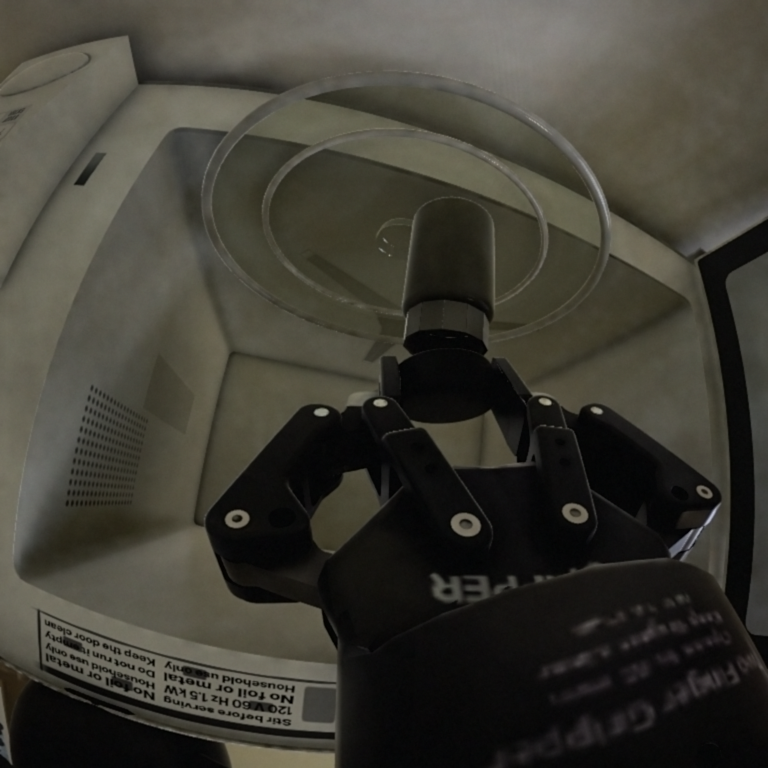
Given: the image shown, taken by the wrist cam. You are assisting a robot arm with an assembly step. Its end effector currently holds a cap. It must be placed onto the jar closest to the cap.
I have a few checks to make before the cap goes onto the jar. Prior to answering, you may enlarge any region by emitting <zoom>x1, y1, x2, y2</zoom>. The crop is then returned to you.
<zoom>390, 270, 540, 420</zoom>
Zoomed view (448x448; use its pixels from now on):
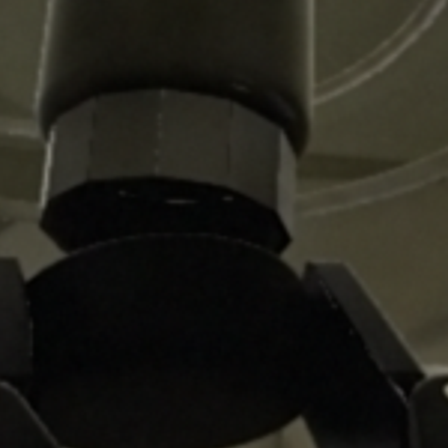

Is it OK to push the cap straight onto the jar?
No. Tilt the cap's back end 9° left and 6° away from the camera, pivoting on its leading end. Move the cap 3.9 mm toward the camera. Then guide it straight on.
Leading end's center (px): (158, 302)
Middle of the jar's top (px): (164, 233)
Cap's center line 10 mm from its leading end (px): (163, 365)
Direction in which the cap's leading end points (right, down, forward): [0.00, -0.90, 0.43]
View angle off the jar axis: 66°
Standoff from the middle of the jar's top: 9.2 mm
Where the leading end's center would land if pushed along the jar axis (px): (163, 244)
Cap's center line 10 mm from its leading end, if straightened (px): (152, 367)
